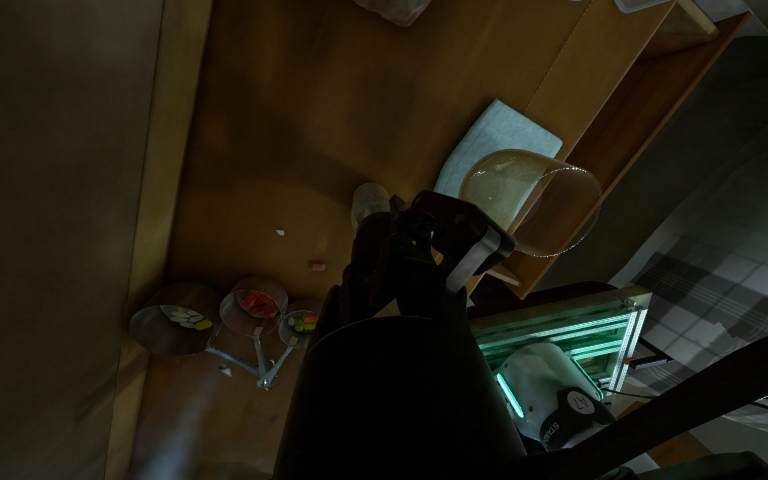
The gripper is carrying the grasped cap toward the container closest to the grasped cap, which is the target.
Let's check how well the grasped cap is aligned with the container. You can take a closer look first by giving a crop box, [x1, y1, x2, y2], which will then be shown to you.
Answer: [320, 180, 430, 290]
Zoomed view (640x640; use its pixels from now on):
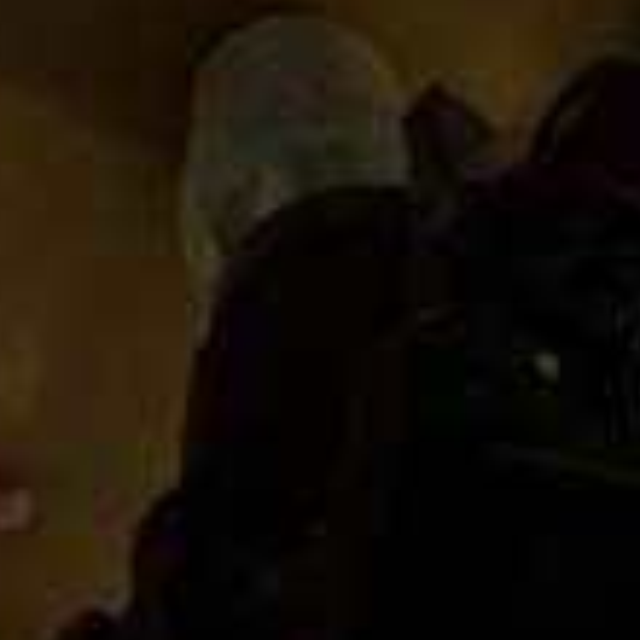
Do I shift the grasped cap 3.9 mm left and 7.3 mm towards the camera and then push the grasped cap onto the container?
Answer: No. Tilt the grasped cap's back end 5.0° right and 9.0° towards the camera, pivoting on its leading end. Then make that move, and slide it straight on.
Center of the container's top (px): [322, 253]
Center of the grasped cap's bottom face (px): [368, 328]
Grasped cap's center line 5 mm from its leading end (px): [369, 347]
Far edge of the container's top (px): [350, 373]
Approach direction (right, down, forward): [-0.10, -0.38, 0.92]
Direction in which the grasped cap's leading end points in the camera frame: [-0.04, -0.54, 0.84]
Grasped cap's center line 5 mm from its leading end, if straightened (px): [371, 342]
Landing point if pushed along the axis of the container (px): [359, 293]
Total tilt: 10.3°
